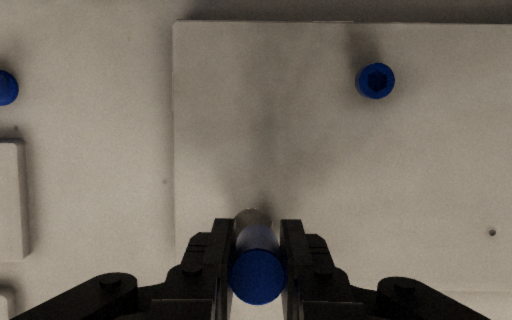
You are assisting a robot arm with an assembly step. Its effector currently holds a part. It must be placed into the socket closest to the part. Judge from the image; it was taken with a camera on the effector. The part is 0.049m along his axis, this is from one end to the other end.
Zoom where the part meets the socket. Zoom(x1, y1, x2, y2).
zoom(180, 150, 350, 320)
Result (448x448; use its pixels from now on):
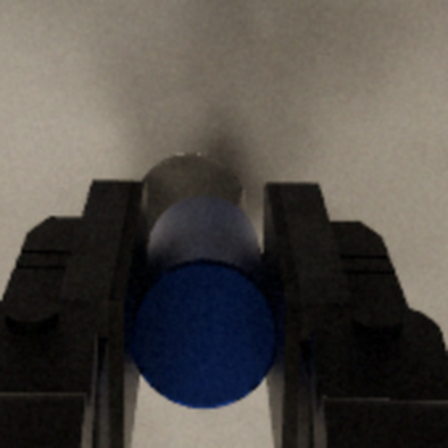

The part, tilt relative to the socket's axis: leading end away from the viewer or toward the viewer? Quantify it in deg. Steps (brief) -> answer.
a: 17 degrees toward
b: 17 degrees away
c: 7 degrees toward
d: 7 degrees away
If it were straight, the part would be seen about 18° from end-on
It's seen about 11° from end-on
Its tail end leans 18 - 11 = 7° toward the viewer, so its leading end points away from the viewer
=> d

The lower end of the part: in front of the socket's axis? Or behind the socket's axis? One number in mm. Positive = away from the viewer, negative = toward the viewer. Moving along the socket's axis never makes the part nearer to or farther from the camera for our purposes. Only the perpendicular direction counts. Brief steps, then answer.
Leading end at (203, 249), socket at (190, 207)
Gap along the axis ≈ 7.8 mm
Pushed straight in, it lands at (204, 233)
Its miss has a component of 25.2 px away from the viewer
Scale that way ≈ 6.34 px/mm
Offset = 25.2 / 6.34 = 4.0 mm
=> 4.0

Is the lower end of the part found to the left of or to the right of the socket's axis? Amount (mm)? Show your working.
Leading end at (203, 249), socket at (190, 207)
Gap along the axis ≈ 7.8 mm
Pushed straight in, it lands at (204, 233)
Its miss has a component of 14.6 px to the right
Scale that way ≈ 6.56 px/mm
Offset = 14.6 / 6.56 = 2.2 mm
=> Right, 2.2 mm

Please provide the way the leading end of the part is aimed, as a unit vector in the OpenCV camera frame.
[0.00, -0.01, 1.00]

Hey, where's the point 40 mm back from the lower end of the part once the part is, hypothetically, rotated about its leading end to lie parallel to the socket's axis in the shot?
(202, 361)

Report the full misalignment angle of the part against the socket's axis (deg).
8 degrees
